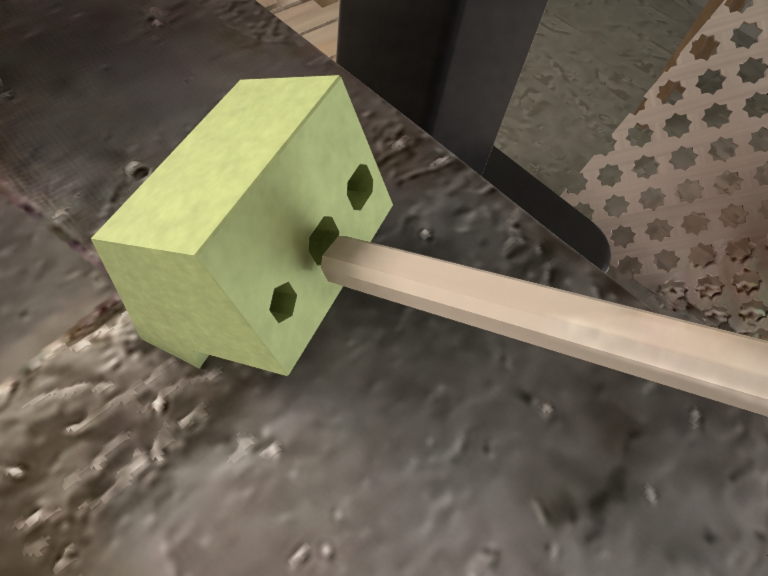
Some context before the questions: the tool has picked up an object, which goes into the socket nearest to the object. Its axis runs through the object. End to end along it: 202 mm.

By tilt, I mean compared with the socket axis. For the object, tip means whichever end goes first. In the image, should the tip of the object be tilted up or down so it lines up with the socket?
down
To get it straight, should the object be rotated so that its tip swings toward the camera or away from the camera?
Toward the camera
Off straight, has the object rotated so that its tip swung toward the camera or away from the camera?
Away from the camera
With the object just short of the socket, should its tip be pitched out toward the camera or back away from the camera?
Out toward the camera
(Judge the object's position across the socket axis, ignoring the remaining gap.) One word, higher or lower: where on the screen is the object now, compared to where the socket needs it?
lower
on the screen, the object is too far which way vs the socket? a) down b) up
a
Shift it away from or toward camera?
Away
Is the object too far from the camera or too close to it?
Too close to the camera, by 3.2 mm.
